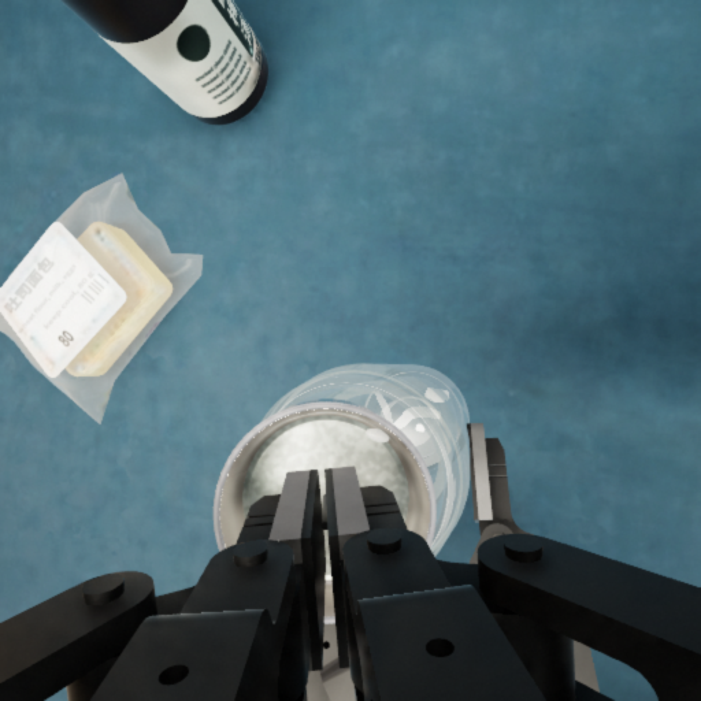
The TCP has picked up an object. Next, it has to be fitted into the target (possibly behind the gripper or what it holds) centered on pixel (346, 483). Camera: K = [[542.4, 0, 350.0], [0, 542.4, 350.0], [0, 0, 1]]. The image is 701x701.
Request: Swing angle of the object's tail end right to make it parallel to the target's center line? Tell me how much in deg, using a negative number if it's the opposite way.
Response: -14

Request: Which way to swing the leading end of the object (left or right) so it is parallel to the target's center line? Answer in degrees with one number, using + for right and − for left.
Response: 14

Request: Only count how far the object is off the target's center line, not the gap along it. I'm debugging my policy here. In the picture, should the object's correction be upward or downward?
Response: Downward

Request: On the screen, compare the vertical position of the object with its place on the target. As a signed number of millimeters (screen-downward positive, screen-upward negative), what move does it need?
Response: +0.6 mm

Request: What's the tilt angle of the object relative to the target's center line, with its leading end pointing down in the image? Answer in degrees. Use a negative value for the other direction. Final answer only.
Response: -2

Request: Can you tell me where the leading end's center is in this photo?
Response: x=326, y=487

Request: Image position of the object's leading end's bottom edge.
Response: x=326, y=575

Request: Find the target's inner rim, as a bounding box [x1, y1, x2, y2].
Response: [256, 387, 443, 580]

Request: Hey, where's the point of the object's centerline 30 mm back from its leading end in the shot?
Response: x=325, y=526

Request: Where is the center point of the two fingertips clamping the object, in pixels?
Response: x=325, y=524

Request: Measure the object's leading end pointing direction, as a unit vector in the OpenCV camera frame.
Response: [-0.03, -0.02, 1.00]

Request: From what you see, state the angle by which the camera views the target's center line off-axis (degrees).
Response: 18 degrees

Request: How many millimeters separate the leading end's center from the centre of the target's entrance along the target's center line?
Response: 8.2 mm

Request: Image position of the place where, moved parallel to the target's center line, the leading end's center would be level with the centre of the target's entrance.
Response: x=334, y=480

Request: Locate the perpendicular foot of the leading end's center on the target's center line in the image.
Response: x=339, y=490

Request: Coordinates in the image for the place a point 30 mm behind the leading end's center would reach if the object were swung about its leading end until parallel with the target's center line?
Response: x=290, y=519
